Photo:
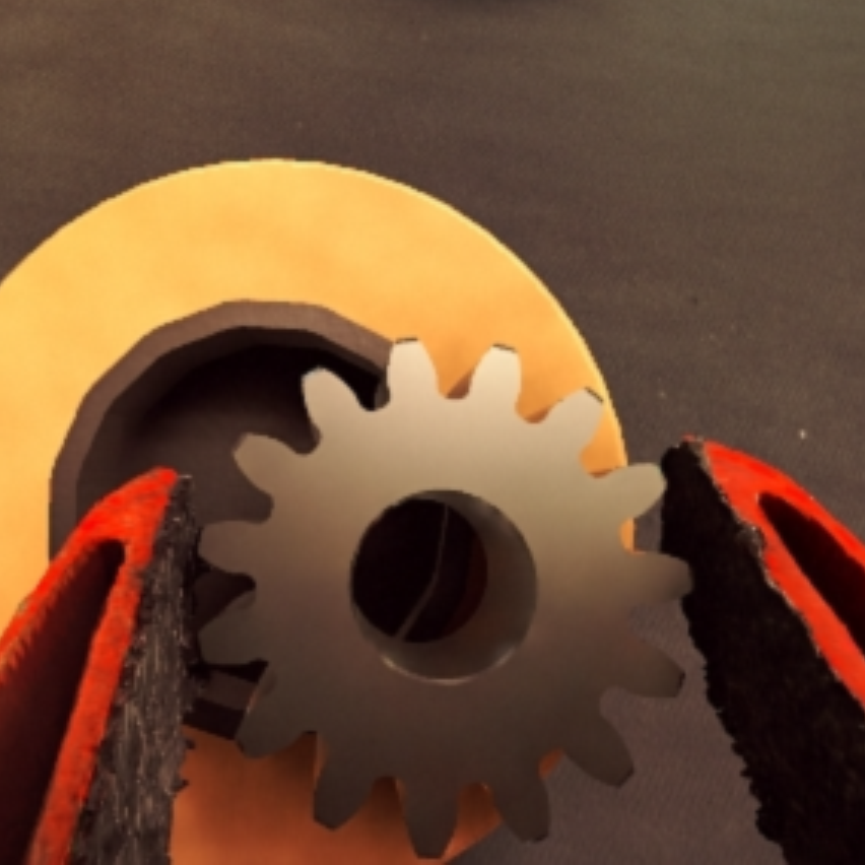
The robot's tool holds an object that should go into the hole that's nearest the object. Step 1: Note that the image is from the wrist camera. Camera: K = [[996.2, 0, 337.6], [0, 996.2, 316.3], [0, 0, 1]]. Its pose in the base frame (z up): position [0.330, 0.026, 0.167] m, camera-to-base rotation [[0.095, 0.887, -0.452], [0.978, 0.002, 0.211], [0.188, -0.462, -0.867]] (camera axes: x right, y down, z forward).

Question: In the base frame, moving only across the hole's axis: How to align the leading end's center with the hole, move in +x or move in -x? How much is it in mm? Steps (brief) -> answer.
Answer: Move right ≈ -18.0 mm, along [0.12, 0.96, 0.26]
Move down in the image ≈ -6.0 mm, along [0.95, -0.03, -0.30]
x: -18.0 × 0.12 + -6.0 × 0.95 = -7.9 mm
So: -x, 7.9 mm
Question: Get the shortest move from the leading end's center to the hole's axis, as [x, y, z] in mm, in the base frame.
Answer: [-7.9, -17.1, -2.9]
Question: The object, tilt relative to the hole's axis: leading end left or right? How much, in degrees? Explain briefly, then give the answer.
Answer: Leading end at (417, 569)
20 mm back along its center line: (436, 581)
If it were straight, that would be at (416, 586)
The difference has a component of 20.1 px right
At about 11.34 px/mm, that's 20.1 / 11.34 = 1.8 mm
Its back end leans asin(1.8 / 20) = 5° that way, so its leading end points left
So: left, 5 degrees
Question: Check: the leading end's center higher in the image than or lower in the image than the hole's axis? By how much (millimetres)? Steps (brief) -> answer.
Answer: Leading end at (417, 569), hole at (258, 511)
Gap along the axis ≈ 3.6 mm
Pushed straight in, it lands at (417, 566)
Its miss has a component of 54.7 px down in the image
Scale that way ≈ 9.06 px/mm
Offset = 54.7 / 9.06 = 6.0 mm
So: lower, 6.0 mm
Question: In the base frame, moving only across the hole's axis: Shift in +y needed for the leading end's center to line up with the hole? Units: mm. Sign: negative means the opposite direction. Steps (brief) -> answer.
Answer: Move right ≈ -18.0 mm, along [0.12, 0.96, 0.26]
Move down in the image ≈ -6.0 mm, along [0.95, -0.03, -0.30]
y: -18.0 × 0.96 + -6.0 × -0.03 = -17.1 mm
So: -17.1
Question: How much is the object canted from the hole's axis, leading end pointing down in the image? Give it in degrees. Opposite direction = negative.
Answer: +1
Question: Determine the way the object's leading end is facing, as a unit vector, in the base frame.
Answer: [-0.27, 0.20, -0.94]
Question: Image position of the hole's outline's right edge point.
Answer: (448, 511)
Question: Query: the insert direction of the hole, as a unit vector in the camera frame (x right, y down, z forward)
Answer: [0.08, 0.17, 0.98]
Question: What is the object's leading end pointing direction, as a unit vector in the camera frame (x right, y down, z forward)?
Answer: [-0.01, 0.20, 0.98]
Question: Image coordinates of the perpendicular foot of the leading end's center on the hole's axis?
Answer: (252, 512)
